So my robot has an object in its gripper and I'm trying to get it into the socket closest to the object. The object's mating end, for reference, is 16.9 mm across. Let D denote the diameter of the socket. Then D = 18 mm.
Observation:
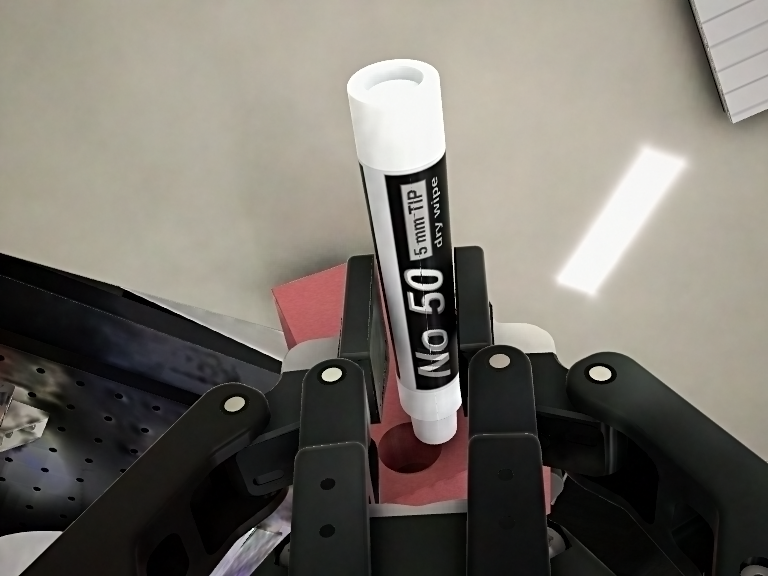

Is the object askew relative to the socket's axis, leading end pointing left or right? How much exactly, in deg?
left, 0.7°
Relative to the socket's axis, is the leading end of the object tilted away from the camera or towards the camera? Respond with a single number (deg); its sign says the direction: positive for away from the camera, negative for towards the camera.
0.5
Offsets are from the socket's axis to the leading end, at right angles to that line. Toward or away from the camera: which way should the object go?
Toward the camera
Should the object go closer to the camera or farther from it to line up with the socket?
Closer
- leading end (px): (435, 427)
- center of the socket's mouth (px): (409, 447)
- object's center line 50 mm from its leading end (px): (418, 290)
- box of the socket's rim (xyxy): [378, 422, 442, 473]
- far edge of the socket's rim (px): (406, 422)
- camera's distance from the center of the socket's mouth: 23.3 cm
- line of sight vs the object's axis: 39.9°
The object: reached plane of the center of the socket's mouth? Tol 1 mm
no
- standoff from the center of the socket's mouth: 5.3 mm
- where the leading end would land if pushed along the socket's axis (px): (436, 439)
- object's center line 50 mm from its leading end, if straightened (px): (416, 290)
